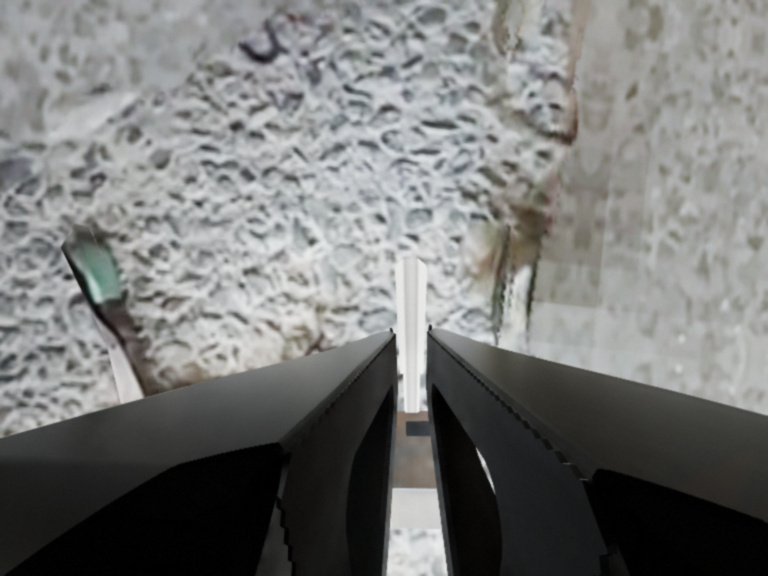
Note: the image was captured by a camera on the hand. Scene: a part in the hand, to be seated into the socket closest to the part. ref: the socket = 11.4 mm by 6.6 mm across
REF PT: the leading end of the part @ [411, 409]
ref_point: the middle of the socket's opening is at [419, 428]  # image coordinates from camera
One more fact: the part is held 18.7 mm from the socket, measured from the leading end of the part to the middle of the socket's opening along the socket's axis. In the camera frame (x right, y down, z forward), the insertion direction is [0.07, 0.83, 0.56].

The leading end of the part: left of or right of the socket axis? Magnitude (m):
Left, 0.003 m
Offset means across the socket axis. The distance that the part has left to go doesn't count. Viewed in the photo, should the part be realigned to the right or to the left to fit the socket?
Right
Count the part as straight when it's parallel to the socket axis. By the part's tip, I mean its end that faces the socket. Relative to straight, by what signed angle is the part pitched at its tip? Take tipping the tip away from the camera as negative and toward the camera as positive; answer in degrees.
-3°
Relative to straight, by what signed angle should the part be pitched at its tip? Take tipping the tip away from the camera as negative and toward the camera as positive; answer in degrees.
+3°
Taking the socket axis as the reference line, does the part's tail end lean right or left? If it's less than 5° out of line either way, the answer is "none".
none
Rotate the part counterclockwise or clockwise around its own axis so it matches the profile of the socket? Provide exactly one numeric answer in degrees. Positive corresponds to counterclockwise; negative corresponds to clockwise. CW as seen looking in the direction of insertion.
0
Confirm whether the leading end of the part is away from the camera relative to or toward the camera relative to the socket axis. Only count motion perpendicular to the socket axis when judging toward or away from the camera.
Toward
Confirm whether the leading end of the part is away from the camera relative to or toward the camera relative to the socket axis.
Toward
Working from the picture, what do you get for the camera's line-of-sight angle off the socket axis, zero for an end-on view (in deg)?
29°
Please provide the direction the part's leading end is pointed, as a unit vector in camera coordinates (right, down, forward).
[0.06, 0.80, 0.60]
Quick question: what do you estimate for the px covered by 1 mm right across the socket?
2.4
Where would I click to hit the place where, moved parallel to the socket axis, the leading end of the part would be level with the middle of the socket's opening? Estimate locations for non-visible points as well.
[412, 435]
